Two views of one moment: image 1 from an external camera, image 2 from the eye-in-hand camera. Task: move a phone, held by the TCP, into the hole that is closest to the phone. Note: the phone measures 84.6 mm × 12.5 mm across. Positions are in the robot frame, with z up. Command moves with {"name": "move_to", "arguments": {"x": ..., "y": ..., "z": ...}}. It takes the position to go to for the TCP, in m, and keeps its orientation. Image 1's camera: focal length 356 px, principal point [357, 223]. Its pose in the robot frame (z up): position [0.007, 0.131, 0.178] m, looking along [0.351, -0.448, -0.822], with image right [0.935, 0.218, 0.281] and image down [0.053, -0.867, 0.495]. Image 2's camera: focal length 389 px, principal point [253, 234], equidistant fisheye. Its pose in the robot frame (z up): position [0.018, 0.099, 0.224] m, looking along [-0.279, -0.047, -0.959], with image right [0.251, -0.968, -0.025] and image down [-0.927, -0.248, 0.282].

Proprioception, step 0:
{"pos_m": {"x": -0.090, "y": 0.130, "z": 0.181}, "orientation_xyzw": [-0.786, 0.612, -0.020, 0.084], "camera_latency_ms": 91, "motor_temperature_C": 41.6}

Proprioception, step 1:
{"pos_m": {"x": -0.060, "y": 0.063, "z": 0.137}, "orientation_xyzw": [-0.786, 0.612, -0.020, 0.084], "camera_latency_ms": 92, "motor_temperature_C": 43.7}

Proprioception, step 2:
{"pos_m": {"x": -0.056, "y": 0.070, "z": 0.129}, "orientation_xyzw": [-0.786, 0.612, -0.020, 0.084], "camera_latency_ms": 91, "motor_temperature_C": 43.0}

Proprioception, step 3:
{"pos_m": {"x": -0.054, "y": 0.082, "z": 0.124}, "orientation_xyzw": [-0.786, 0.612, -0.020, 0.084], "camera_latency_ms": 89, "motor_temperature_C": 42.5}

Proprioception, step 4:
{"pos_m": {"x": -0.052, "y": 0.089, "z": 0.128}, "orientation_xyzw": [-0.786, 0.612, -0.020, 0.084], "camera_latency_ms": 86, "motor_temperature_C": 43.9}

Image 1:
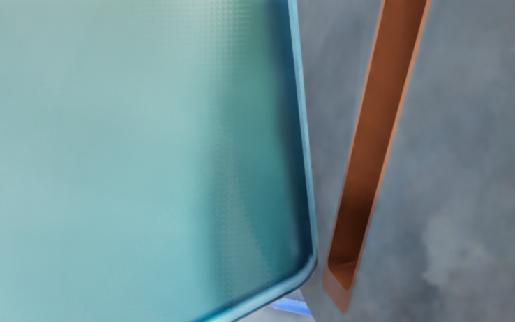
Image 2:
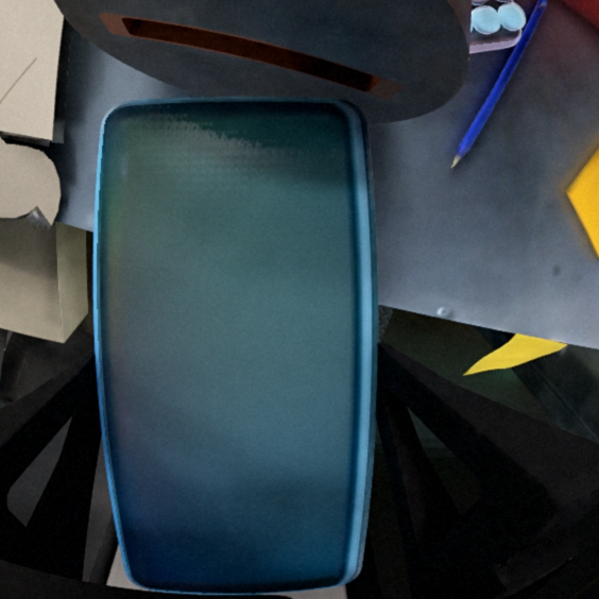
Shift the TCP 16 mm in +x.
{"name": "move_to", "arguments": {"x": -0.036, "y": 0.089, "z": 0.128}}
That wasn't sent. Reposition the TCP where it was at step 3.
{"name": "move_to", "arguments": {"x": -0.054, "y": 0.082, "z": 0.124}}
